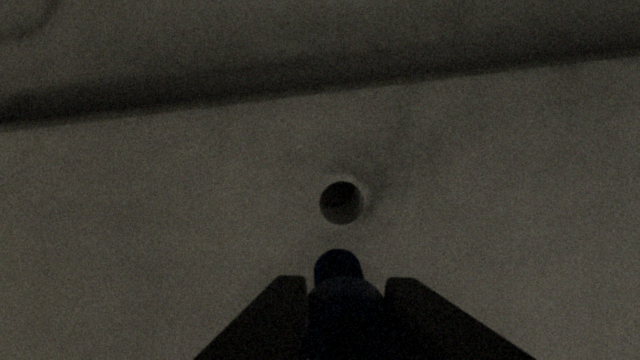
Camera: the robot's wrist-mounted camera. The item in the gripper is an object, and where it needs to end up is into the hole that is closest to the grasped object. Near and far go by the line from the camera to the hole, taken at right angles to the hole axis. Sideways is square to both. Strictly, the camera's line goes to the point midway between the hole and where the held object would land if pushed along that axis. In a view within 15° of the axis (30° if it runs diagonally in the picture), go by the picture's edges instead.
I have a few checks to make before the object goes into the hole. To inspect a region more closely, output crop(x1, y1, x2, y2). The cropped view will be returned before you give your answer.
crop(180, 110, 430, 360)
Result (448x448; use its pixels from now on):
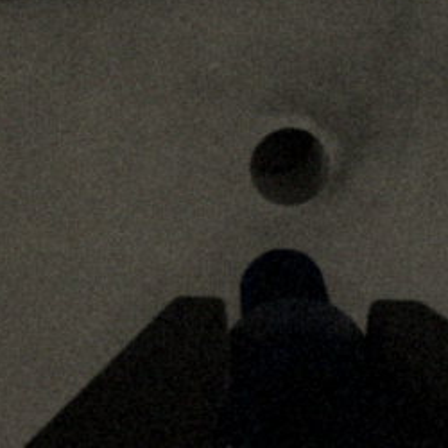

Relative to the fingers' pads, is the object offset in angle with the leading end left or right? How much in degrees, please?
right, 1°

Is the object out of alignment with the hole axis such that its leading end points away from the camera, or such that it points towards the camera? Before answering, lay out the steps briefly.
Leading end at (281, 287)
20 mm back along its center line: (294, 368)
If it were straight, that would be at (308, 370)
The difference has a component of 7.0 px towards the camera
At about 11.31 px/mm, that's 7.0 / 11.31 = 0.6 mm
Its rear end leans asin(0.6 / 20) = 2° that way, so its leading end points away from the camera
Answer: away

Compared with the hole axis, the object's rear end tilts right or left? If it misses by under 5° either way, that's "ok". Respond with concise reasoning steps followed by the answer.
Leading end at (281, 287)
20 mm back along its center line: (294, 368)
If it were straight, that would be at (308, 370)
The difference has a component of 12.3 px left
At about 12.2 px/mm, that's 12.3 / 12.2 = 1.0 mm
Its rear end leans asin(1.0 / 20) = 3° that way, so its leading end points right
Answer: ok

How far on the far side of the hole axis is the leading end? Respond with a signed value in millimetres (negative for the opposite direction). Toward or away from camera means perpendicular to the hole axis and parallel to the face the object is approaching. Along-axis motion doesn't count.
3.5

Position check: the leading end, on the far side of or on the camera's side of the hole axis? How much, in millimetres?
far side, 3.5 mm
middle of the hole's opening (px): (290, 167)
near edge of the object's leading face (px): (267, 248)
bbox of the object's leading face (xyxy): [239, 246, 324, 327]
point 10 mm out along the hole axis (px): (300, 190)
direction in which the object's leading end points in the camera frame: [-0.03, -0.21, 0.98]
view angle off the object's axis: 19°
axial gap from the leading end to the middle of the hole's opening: 25.6 mm
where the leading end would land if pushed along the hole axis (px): (257, 211)
